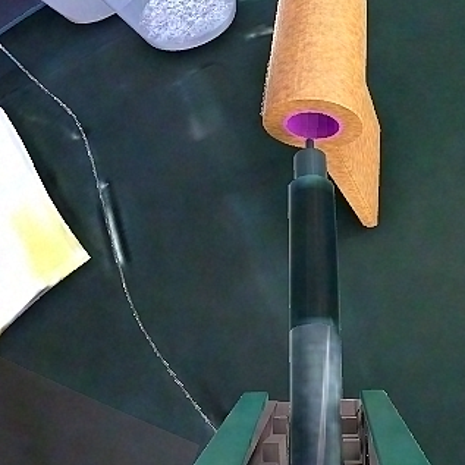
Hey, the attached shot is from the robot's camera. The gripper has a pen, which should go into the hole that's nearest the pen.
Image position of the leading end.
(309, 139)
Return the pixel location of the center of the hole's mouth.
(313, 126)
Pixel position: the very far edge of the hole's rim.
(311, 138)
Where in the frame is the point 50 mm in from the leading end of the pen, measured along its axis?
(315, 357)
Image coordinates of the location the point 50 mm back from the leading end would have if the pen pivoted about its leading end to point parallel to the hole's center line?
(292, 365)
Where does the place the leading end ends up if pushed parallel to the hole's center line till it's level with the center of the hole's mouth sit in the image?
(310, 125)
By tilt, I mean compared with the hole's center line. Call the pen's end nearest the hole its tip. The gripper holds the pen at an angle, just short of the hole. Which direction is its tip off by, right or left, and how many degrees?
Left, 4.5 degrees
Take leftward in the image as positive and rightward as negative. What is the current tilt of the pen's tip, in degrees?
4.5°
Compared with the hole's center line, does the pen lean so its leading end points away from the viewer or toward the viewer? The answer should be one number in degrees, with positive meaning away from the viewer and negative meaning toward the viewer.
12.4
